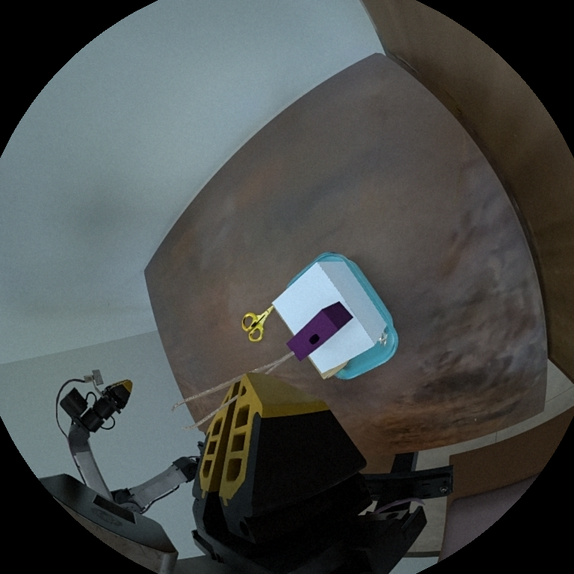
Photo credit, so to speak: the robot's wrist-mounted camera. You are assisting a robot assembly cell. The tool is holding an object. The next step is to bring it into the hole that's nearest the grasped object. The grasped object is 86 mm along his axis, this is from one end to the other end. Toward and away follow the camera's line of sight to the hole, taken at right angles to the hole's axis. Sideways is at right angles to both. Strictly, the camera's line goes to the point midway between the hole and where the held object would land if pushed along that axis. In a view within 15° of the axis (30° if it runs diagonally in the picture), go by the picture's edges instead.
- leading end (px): (292, 353)
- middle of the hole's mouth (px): (314, 339)
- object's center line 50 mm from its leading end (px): (237, 386)
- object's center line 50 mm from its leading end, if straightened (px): (238, 385)

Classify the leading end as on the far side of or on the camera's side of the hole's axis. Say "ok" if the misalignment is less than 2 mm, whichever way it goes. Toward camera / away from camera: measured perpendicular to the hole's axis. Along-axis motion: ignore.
far side

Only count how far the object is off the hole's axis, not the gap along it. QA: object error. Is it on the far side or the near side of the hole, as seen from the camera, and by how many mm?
Far side, 3.8 mm
